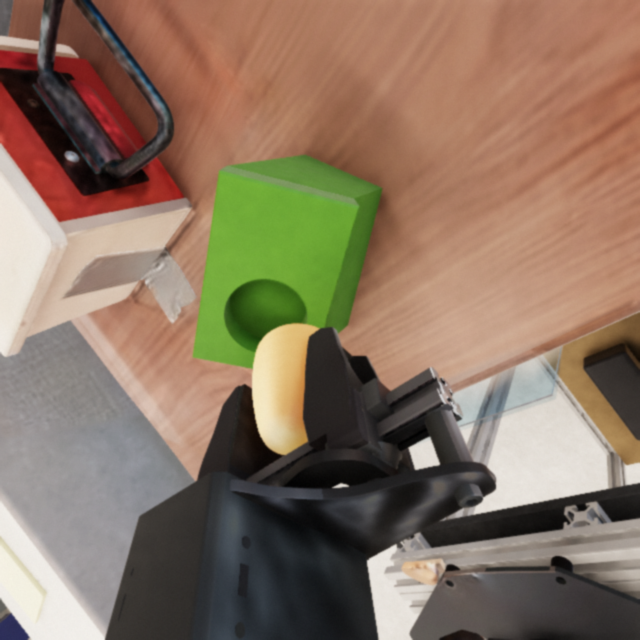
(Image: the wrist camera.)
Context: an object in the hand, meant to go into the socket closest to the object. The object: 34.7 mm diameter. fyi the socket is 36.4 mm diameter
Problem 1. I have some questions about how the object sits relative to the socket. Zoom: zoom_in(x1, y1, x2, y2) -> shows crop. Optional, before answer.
zoom_in(170, 210, 450, 490)
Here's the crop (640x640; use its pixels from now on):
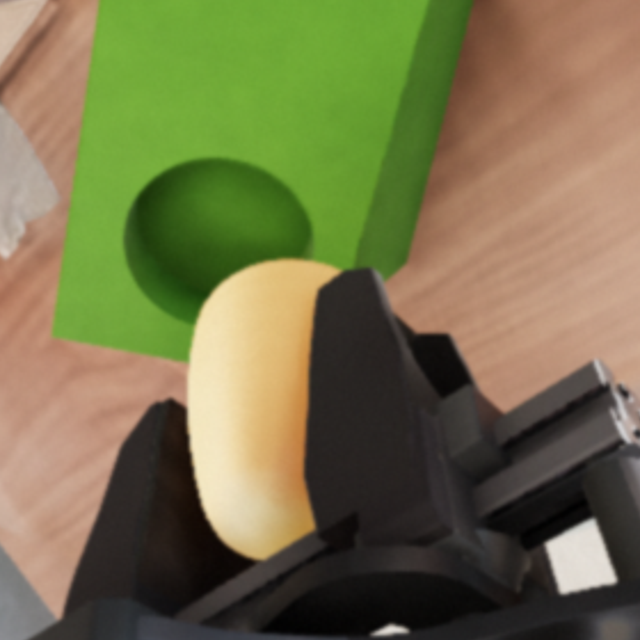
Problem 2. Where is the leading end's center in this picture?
(297, 345)
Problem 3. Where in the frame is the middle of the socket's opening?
(219, 246)
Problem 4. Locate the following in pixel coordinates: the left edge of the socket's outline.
(123, 238)
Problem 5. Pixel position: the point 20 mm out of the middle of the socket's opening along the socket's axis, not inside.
(210, 296)
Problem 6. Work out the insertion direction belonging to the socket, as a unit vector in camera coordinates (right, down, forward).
[-0.04, -0.43, 0.90]
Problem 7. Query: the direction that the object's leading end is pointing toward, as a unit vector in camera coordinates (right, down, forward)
[0.06, -0.48, 0.88]
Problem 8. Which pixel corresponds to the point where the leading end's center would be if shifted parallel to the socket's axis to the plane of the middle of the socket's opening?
(298, 275)
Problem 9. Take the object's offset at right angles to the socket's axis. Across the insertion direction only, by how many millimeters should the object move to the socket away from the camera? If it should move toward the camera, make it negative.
-5 mm
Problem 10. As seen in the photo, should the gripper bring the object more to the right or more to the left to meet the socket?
It should bring it more to the left.
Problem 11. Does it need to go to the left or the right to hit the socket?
left
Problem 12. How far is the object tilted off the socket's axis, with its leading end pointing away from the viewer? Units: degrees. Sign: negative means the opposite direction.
-4
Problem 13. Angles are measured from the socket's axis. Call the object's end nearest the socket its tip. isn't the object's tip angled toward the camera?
yes
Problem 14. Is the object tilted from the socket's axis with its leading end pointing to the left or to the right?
right
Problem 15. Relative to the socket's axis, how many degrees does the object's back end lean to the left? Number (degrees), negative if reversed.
6
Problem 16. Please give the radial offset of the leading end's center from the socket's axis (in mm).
16 mm
